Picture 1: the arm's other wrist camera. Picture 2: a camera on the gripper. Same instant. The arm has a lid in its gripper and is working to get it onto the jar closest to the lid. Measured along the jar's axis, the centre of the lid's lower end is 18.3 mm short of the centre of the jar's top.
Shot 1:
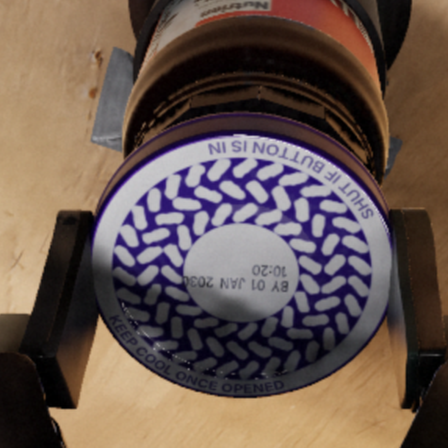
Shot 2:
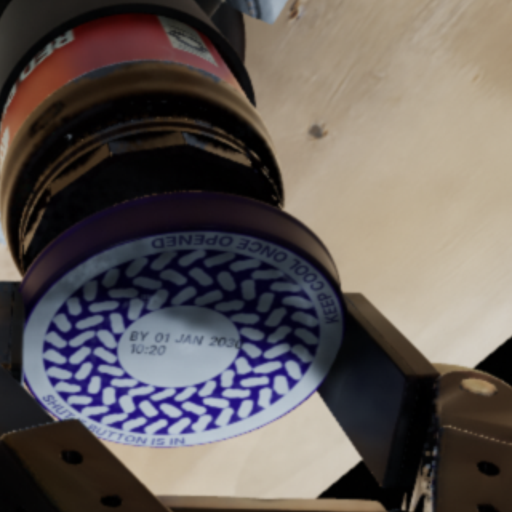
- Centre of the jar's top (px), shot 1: x=248, y=210
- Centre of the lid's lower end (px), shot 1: x=242, y=255
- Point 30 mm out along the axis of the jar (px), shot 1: x=241, y=293
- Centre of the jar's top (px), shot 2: x=157, y=266
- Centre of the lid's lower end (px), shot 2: x=173, y=318
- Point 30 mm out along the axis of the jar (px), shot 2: x=181, y=351
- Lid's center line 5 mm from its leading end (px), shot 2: x=176, y=336
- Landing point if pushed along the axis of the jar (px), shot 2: x=159, y=269
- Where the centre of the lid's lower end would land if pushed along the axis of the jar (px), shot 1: x=246, y=207

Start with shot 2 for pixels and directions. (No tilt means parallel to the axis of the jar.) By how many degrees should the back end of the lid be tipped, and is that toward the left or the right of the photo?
5°, toward the right.

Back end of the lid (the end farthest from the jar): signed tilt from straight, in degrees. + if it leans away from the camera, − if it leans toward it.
8°

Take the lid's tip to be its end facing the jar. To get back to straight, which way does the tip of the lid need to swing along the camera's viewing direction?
Away from the camera

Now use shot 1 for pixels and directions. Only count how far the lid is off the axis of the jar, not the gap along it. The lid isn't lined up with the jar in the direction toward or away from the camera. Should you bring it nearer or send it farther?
Farther
